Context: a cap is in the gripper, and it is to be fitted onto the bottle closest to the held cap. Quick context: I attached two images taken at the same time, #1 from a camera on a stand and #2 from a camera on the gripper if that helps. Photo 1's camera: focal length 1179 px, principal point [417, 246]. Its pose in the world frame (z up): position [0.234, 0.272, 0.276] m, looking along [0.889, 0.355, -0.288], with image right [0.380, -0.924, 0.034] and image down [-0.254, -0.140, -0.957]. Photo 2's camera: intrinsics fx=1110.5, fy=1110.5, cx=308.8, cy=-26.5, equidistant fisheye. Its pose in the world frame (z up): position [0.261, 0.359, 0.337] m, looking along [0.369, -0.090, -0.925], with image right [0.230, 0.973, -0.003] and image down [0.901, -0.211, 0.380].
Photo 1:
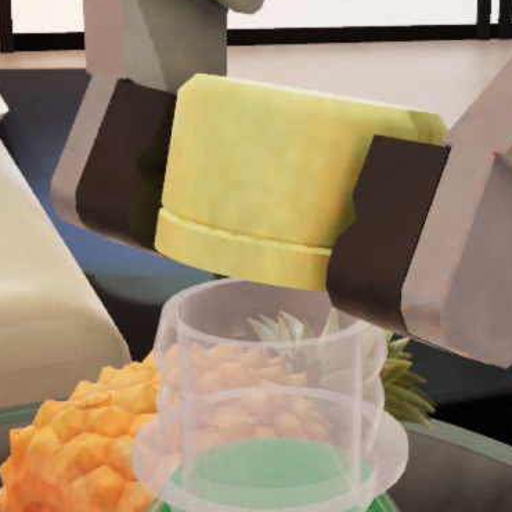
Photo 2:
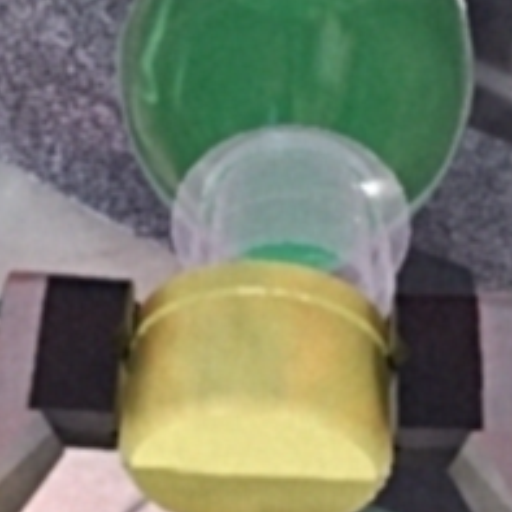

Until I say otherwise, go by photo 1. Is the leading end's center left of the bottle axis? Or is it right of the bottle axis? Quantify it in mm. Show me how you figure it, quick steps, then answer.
Leading end at [293, 262], bottle at [271, 308]
Gap along the axis ≈ 6.2 mm
Pushed straight on, it lands at [292, 313]
Its miss has a component of 21.3 px right
Scale that way ≈ 8.7 px/mm
Offset = 21.3 / 8.7 = 2.4 mm
Final answer: Right, 2.4 mm
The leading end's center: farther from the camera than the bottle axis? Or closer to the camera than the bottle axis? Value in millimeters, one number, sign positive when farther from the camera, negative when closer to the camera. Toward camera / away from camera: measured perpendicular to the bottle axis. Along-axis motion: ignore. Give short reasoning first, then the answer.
Photo 1: leading end at [293, 262], bottle at [271, 308]
Photo 2: leading end at [261, 344], bottle at [288, 311]
Let g be the gap along the axis, d the offset away from photo 1's camera, and s the offset to the right in photo 1
s ≈ 2.4 mm
In photo 1 it looks 5.1 mm out along the axis: 0.94 g + 0.34 d = 5.1
In photo 2 it looks -3.1 mm across the axis (right is positive): 0.69 d - 0.72 s = -3.1
Solving: g = 6.1 mm, d = -2.0 mm
Final answer: -2.0
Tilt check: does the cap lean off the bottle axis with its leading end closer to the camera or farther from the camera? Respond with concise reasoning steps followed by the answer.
Leading end at [293, 262]
10 mm back along its center line: [306, 175]
If it were straight, that would be at [293, 176]
The difference has a component of 2.9 px farther from the camera
At about 2.1 px/mm, that's 2.9 / 2.1 = 1.4 mm
Its rear end leans asin(1.4 / 10) = 8° that way, so its leading end points closer to the camera
Final answer: Closer
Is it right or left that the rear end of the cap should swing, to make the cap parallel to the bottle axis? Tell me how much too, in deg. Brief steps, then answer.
Leading end at [293, 262]
10 mm back along its center line: [306, 175]
If it were straight, that would be at [293, 176]
The difference has a component of 13.0 px right
At about 9.0 px/mm, that's 13.0 / 9.0 = 1.4 mm
Its rear end leans asin(1.4 / 10) = 8° that way, so its leading end points left
Final answer: Left, 8°
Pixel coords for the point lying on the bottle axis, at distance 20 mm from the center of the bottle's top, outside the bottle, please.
[271, 139]
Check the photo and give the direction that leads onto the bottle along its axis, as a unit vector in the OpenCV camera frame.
[-0.03, 0.96, 0.29]
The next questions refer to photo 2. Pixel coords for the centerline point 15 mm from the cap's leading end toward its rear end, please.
[255, 448]
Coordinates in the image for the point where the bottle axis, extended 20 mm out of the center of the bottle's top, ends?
[284, 423]
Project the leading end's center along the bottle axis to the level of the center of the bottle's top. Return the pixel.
[263, 312]
